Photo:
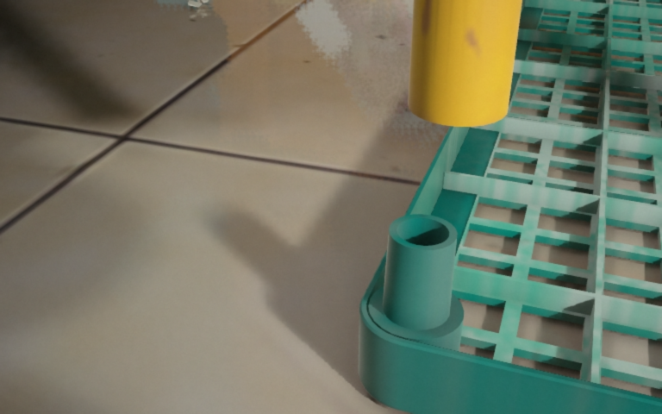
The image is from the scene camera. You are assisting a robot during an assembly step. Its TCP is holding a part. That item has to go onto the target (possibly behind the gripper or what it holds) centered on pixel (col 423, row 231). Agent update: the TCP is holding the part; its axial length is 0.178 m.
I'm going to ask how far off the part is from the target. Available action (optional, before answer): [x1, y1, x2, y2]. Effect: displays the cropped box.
[250, 0, 640, 390]
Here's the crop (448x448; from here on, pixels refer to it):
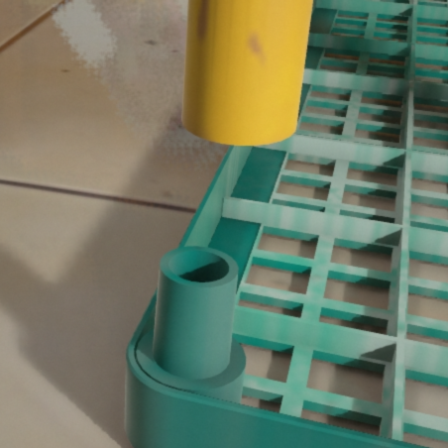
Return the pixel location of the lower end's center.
(238, 122)
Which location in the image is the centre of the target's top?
(199, 265)
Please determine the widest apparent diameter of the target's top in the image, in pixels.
79
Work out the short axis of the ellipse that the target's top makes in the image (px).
41
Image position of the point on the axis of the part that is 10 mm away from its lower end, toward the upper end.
(243, 66)
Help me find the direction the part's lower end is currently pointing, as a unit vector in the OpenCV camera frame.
[0.00, 0.86, 0.51]
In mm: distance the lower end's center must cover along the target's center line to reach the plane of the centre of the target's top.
33.0 mm
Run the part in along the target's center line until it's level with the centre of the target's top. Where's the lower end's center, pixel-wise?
(221, 283)
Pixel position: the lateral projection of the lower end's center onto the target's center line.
(213, 108)
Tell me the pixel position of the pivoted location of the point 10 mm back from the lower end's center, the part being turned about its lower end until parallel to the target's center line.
(244, 66)
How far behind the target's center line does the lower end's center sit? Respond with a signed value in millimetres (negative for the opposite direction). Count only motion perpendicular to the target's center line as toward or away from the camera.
-5.5
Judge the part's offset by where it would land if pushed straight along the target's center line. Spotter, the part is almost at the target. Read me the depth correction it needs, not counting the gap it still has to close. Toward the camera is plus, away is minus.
-5.5 mm
